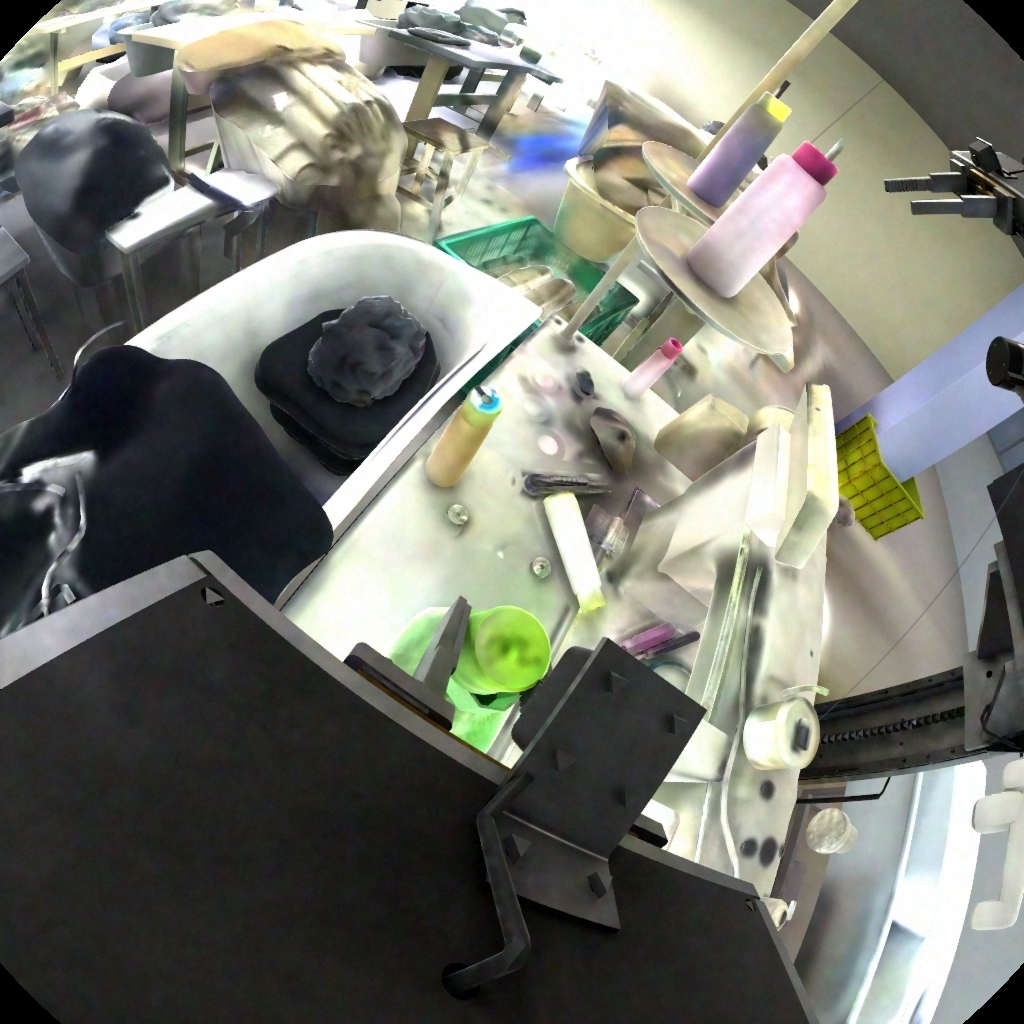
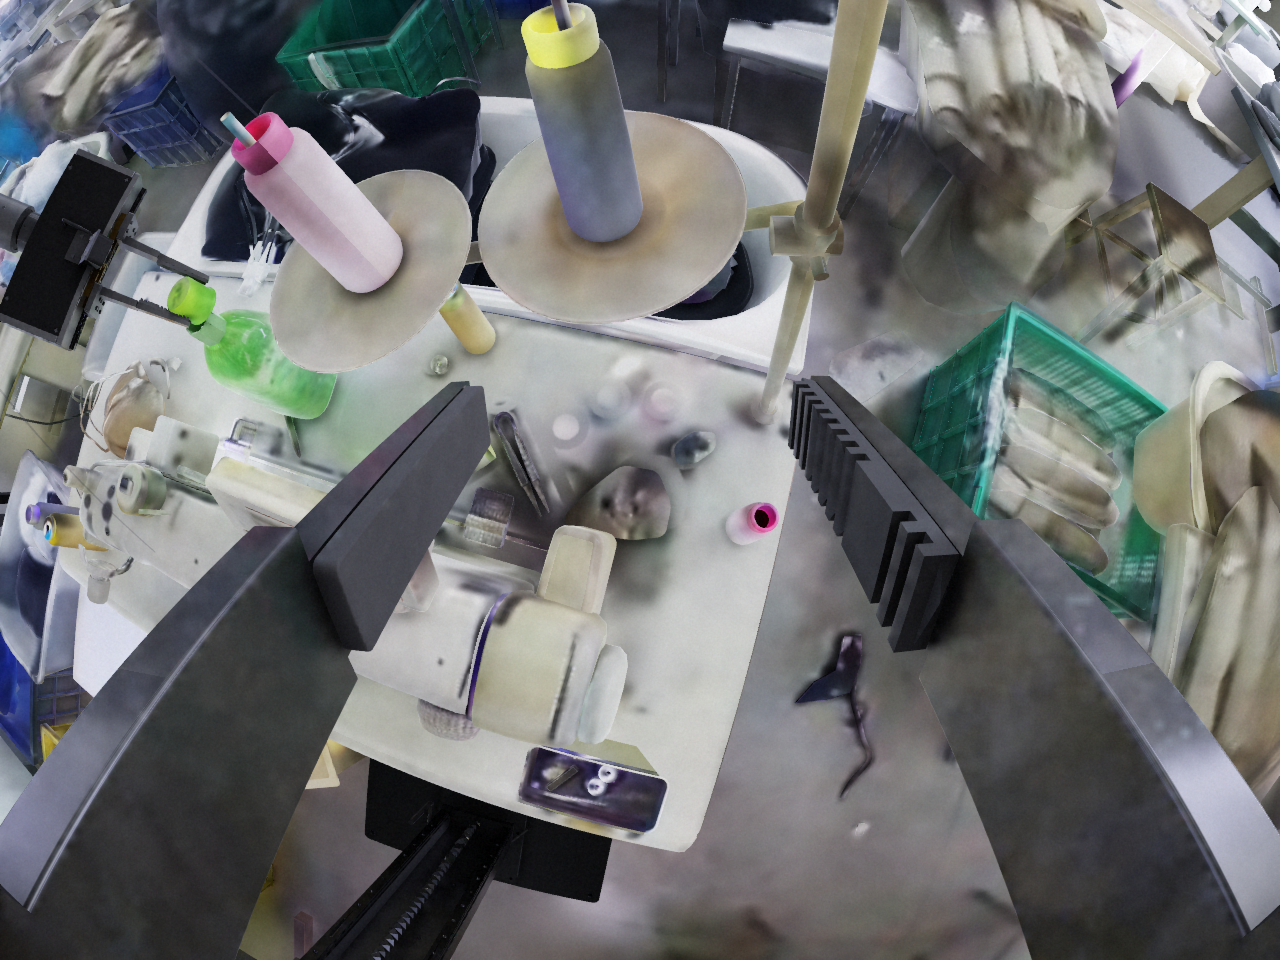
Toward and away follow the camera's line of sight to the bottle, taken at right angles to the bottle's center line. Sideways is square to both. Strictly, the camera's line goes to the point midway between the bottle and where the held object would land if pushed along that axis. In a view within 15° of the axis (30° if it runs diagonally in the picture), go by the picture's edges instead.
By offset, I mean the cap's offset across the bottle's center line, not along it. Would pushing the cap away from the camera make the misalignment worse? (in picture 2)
No
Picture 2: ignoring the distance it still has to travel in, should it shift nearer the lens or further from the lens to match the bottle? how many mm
further from the lens, 2.1 mm
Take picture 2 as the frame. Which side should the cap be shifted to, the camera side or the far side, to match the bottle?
The far side, 2.1 mm.
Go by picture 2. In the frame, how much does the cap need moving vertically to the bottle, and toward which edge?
13.3 mm, toward the bottom edge
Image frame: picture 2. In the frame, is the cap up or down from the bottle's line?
It's up from the line in the frame.
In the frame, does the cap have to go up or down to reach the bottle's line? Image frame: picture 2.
It has to go down in the frame.
